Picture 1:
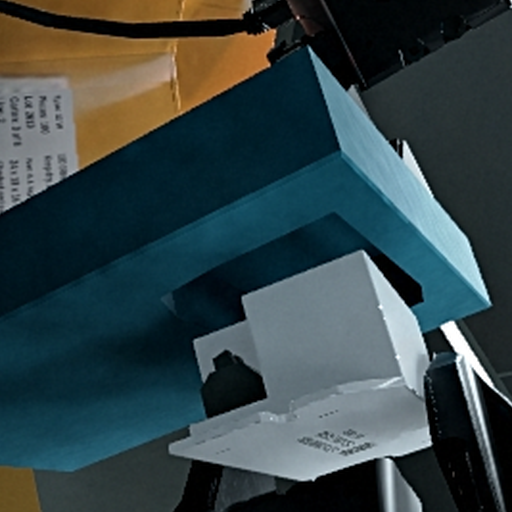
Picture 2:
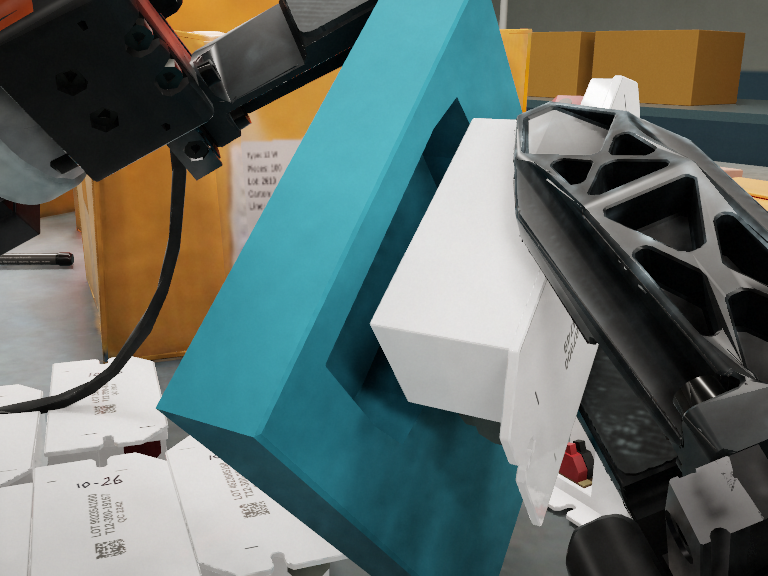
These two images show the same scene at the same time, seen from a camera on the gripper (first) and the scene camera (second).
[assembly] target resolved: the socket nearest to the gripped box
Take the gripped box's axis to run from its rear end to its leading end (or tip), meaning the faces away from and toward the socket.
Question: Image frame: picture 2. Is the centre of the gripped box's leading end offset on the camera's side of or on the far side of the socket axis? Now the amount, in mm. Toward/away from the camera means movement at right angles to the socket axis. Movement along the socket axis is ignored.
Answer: 5 mm to the far side
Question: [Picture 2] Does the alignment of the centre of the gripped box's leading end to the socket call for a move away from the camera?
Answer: no
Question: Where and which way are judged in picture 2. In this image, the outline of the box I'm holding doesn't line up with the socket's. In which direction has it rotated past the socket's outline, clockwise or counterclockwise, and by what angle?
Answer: Clockwise, 6°.
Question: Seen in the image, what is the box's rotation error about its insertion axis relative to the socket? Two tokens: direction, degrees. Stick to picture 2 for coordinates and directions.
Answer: clockwise 6
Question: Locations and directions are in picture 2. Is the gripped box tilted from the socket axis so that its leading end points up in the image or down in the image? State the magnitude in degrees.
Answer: 1° down
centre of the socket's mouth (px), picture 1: (305, 300)
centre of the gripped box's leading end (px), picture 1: (311, 327)
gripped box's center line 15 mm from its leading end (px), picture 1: (331, 393)
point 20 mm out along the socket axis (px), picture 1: (331, 390)
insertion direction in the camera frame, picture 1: [-0.25, -0.91, 0.32]
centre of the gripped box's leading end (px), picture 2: (460, 257)
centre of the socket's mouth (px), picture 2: (430, 271)
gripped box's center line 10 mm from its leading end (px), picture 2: (508, 263)
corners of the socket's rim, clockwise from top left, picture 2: (457, 76), (502, 206), (403, 460), (324, 365)
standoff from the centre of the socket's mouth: 4 mm
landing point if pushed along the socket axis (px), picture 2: (443, 255)
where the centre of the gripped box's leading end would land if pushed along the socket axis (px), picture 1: (306, 310)
